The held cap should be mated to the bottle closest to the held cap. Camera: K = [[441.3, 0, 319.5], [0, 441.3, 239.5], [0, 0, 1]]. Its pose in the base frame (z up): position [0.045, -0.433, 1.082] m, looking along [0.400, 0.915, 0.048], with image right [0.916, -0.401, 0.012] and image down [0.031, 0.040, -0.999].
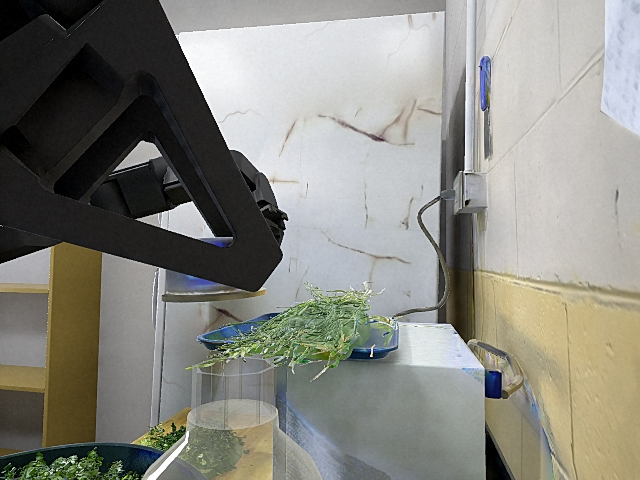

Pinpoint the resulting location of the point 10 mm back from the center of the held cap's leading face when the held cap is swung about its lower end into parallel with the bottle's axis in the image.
(216, 265)
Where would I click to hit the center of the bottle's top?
(234, 365)
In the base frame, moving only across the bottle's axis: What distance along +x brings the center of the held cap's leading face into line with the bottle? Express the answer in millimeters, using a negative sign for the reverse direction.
4.7
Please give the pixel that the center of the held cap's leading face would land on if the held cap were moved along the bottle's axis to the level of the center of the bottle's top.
(213, 360)
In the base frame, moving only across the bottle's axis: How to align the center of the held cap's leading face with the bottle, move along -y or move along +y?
-y
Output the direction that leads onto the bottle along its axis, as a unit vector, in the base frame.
[0.00, 0.00, -1.00]
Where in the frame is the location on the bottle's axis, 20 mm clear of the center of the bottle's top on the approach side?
(235, 299)
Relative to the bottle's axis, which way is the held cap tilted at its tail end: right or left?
Left
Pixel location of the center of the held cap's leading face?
(215, 296)
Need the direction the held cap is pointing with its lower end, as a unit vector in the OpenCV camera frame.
[0.05, 1.00, -0.03]
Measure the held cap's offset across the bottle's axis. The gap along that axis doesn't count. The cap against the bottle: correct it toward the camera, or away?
toward the camera
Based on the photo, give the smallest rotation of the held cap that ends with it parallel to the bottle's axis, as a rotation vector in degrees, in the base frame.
[0, 4, 0]
